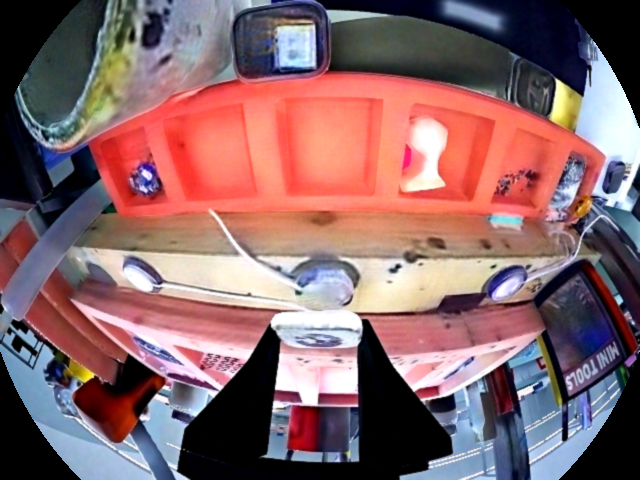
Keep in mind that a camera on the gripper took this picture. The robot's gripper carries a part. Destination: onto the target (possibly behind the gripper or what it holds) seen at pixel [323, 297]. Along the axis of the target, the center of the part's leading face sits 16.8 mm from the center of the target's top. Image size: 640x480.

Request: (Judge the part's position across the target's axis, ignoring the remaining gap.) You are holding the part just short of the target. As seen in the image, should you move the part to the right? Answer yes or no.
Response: Yes
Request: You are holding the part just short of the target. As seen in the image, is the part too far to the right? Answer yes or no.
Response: No
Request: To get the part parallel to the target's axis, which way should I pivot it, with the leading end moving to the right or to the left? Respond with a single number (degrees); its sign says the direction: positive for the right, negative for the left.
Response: -1
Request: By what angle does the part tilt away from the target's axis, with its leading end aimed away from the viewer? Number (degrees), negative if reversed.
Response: -8
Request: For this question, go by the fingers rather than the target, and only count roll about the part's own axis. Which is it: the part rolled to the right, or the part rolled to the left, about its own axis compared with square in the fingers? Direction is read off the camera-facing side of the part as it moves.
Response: Left
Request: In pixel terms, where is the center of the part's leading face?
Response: (319, 322)
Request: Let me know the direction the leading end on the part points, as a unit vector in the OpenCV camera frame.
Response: [0.05, -0.75, 0.66]
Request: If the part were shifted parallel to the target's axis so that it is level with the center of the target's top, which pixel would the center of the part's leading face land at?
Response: (320, 297)
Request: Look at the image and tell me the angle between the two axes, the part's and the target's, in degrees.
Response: 8 degrees
